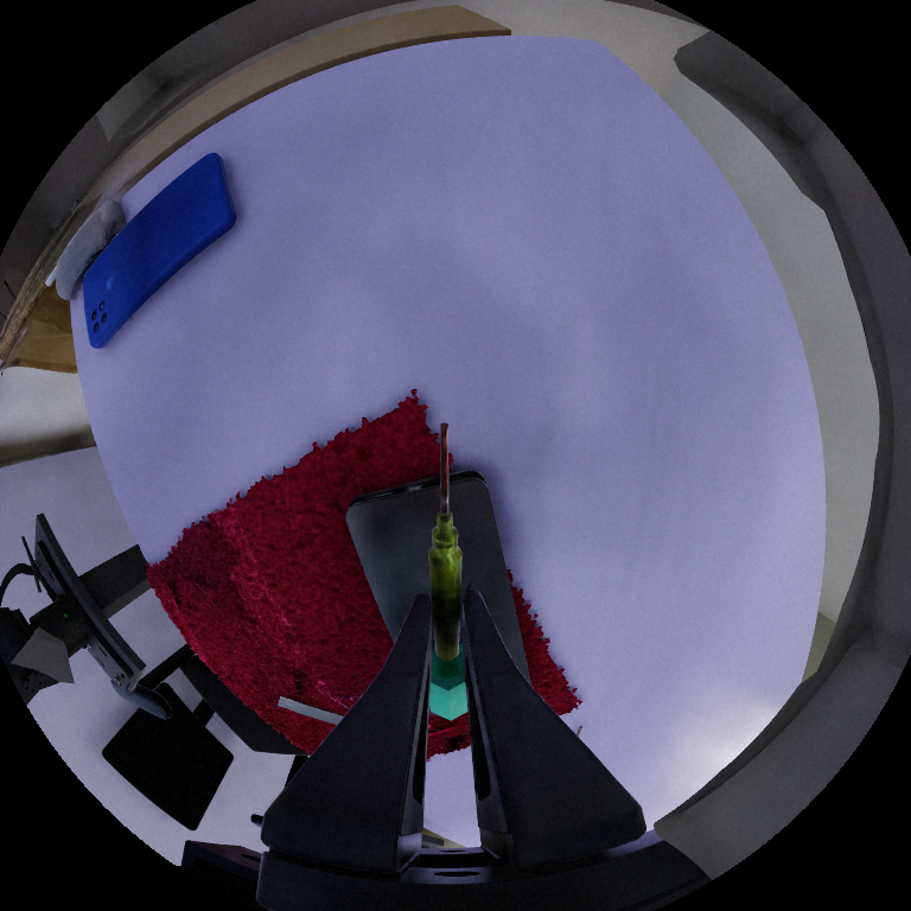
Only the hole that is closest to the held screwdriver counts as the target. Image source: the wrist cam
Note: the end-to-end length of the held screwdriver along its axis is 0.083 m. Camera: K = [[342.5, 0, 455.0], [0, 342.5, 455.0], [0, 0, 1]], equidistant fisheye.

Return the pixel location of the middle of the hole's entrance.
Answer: (447, 666)

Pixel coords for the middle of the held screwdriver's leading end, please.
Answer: (447, 651)

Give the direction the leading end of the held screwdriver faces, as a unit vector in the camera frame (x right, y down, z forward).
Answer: [0.00, 0.91, 0.41]

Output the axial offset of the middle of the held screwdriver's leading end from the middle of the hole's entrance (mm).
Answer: 11.7 mm

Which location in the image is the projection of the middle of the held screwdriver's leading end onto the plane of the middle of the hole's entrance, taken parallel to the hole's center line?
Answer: (448, 664)

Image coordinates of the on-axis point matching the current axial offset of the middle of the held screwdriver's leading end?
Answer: (446, 653)

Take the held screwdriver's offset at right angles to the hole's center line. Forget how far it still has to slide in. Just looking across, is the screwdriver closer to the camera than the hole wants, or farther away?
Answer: farther away

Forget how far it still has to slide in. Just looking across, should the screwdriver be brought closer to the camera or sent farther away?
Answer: closer

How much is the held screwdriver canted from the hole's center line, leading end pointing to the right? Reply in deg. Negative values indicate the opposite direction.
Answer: -1

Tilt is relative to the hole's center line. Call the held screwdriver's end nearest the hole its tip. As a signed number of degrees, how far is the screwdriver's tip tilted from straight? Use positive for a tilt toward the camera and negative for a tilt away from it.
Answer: +6°

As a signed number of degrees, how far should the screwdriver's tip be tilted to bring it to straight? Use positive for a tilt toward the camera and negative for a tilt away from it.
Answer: -6°

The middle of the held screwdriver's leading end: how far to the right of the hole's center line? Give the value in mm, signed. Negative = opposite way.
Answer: 0.3

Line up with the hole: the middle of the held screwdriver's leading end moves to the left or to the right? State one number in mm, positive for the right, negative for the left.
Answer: -0.3
